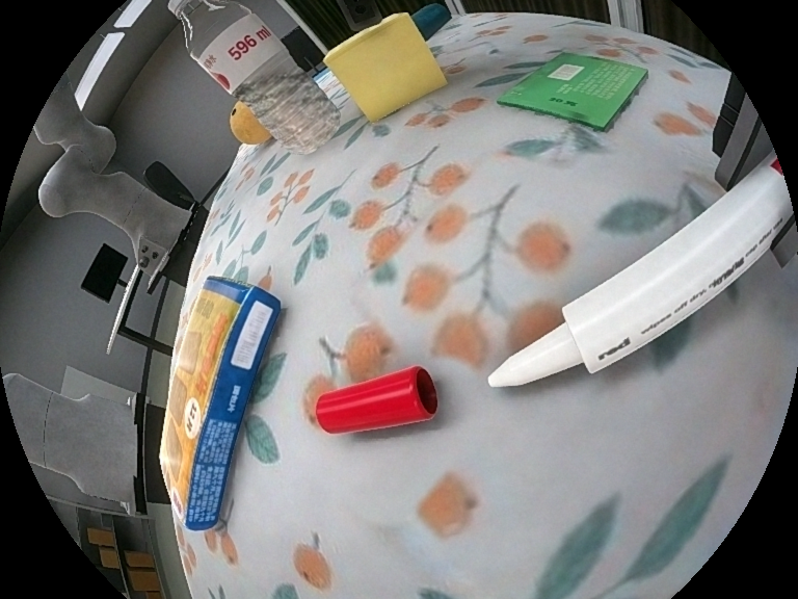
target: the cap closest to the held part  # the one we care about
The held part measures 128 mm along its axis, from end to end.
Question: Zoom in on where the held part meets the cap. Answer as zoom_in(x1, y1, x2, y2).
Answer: zoom_in(390, 290, 640, 540)
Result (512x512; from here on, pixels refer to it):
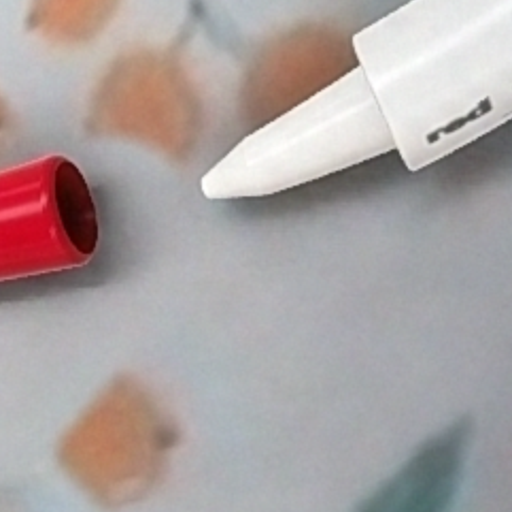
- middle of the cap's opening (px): (77, 207)
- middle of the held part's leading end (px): (205, 188)
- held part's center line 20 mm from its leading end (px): (340, 125)
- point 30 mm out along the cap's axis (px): (285, 140)
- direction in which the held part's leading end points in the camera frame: [-0.69, 0.49, 0.53]
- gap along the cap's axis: 17.9 mm
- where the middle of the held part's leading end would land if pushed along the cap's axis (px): (85, 223)
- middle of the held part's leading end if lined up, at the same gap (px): (198, 170)
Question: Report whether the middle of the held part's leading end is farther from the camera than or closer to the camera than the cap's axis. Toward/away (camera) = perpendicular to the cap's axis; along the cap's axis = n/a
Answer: farther
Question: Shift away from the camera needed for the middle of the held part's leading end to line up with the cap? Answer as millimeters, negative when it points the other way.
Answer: -1.7
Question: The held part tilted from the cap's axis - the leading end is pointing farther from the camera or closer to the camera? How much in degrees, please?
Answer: 15.1 deg farther
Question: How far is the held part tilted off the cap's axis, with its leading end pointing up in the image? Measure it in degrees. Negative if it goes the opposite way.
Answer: -5.0
